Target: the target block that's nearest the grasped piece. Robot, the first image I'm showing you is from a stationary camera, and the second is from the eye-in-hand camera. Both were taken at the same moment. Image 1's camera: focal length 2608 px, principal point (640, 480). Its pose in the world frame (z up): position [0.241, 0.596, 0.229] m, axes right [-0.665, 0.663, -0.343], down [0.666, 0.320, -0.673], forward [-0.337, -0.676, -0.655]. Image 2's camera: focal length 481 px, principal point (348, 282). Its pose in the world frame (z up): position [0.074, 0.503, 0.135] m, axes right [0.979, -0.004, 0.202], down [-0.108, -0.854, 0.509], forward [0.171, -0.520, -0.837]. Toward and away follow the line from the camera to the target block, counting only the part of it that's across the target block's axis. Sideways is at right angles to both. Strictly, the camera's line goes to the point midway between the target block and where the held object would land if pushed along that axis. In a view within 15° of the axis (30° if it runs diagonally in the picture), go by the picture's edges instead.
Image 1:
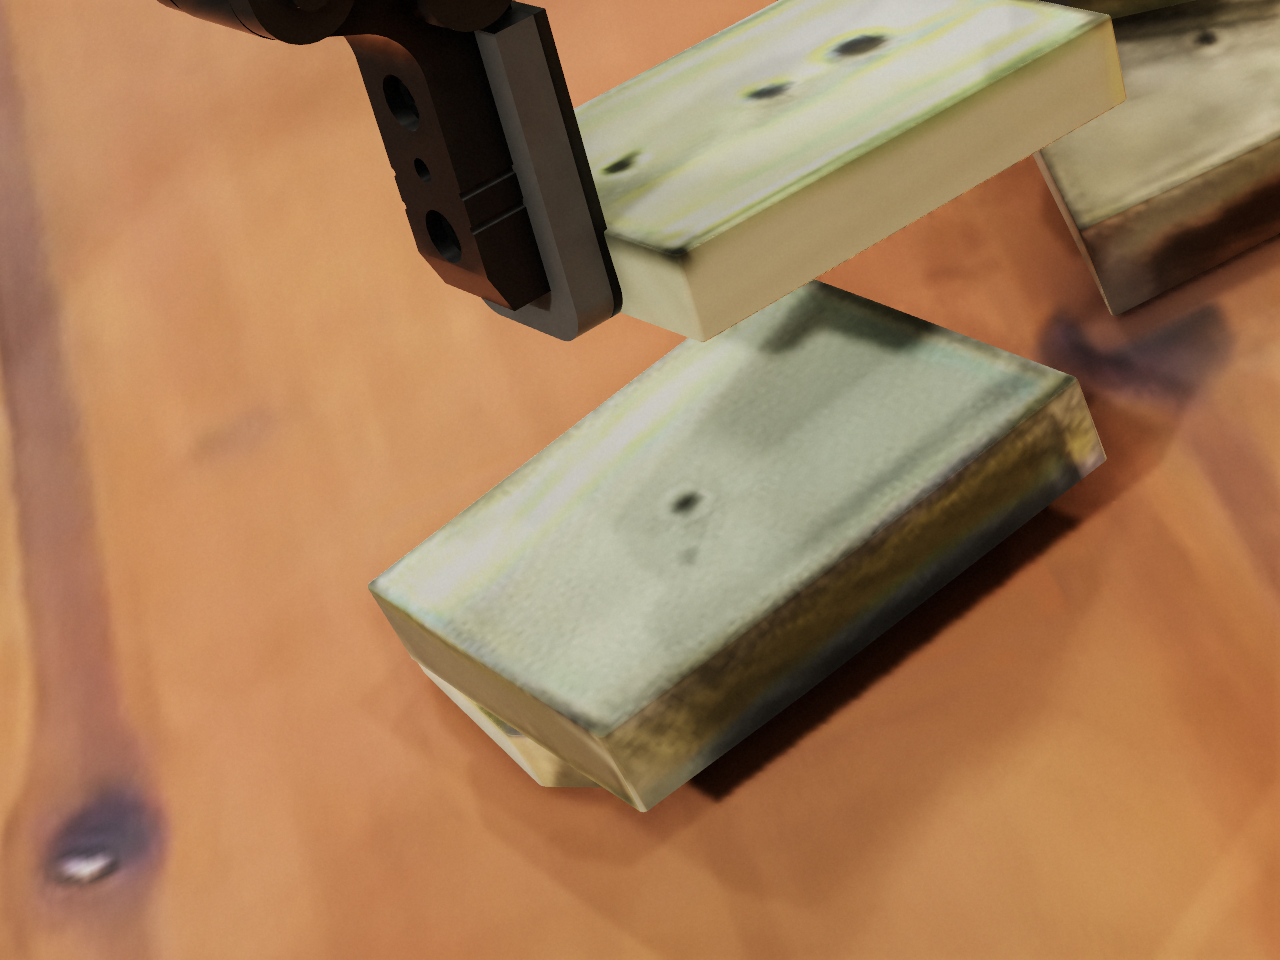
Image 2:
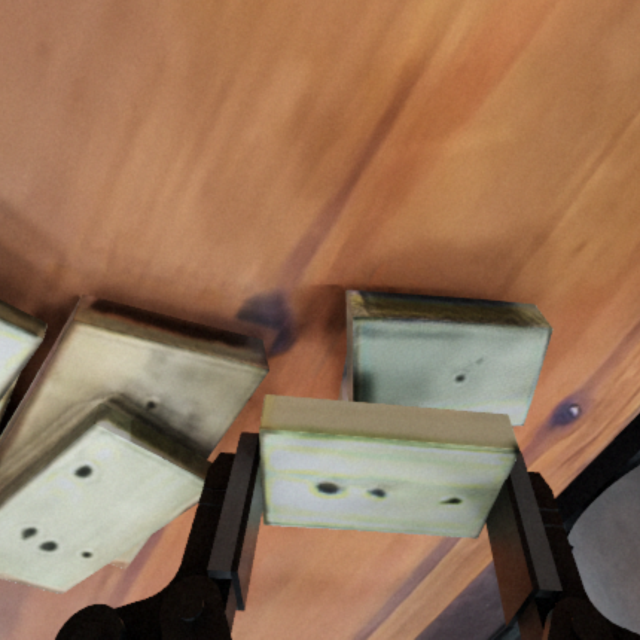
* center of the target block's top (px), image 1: (711, 483)
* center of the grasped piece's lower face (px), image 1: (796, 178)
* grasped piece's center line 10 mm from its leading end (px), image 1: (777, 100)
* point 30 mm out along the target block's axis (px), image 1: (623, 301)
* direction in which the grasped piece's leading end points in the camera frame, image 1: [0.25, 0.84, 0.49]
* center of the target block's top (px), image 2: (449, 378)
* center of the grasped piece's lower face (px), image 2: (377, 454)
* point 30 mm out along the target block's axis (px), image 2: (490, 450)
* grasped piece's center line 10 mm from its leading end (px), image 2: (377, 487)
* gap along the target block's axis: 22 mm
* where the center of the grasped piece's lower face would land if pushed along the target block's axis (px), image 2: (360, 401)
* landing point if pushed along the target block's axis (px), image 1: (849, 308)
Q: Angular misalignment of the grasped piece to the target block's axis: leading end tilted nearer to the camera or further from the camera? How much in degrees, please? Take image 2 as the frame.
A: 1° nearer
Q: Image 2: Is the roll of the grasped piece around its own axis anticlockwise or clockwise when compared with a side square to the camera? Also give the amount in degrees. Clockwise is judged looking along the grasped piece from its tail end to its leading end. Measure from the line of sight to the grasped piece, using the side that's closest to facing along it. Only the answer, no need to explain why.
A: 7° clockwise
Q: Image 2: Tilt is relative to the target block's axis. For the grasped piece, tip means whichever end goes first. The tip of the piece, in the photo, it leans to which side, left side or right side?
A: right
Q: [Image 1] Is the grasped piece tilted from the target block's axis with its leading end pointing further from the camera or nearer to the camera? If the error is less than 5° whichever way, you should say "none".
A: nearer
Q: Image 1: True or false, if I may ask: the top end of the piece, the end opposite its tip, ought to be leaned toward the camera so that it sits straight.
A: True
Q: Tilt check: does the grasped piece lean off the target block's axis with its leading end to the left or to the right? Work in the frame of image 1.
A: left
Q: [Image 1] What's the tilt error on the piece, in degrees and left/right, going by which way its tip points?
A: 8° left
